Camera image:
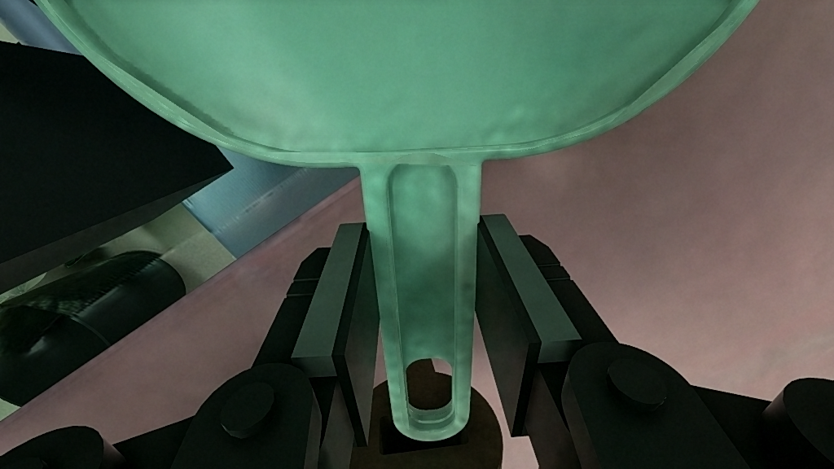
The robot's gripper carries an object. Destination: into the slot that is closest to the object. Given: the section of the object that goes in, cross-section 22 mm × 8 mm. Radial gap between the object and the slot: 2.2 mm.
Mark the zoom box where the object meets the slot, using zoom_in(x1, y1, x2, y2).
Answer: zoom_in(260, 69, 660, 469)
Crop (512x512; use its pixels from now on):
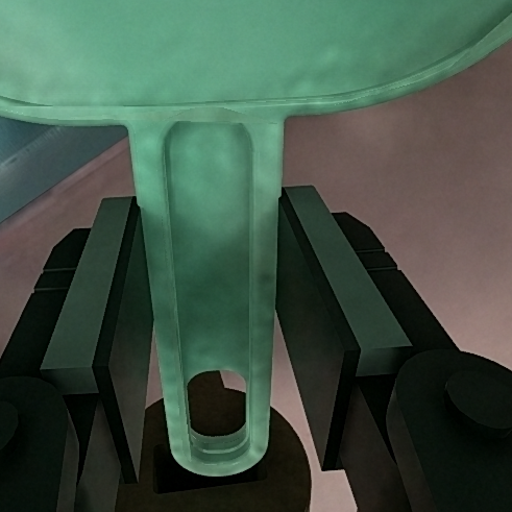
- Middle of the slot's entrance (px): [208, 461]
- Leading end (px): [219, 462]
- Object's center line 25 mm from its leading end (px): [216, 379]
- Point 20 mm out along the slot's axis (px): [205, 397]
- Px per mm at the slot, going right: 4.2
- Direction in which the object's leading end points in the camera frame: [0.05, 0.92, 0.39]
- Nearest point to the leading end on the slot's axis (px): [207, 454]
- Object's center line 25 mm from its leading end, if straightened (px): [216, 377]
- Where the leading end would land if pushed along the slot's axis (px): [219, 469]
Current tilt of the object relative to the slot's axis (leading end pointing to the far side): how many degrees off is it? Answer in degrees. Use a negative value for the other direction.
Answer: 1
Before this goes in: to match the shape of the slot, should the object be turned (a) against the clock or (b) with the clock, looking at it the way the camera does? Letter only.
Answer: a
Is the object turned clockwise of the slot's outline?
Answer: Yes.
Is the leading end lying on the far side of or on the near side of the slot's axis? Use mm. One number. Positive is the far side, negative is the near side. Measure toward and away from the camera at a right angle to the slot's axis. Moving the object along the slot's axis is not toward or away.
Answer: -2.2
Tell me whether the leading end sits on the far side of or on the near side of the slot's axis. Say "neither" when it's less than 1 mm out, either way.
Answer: Near side
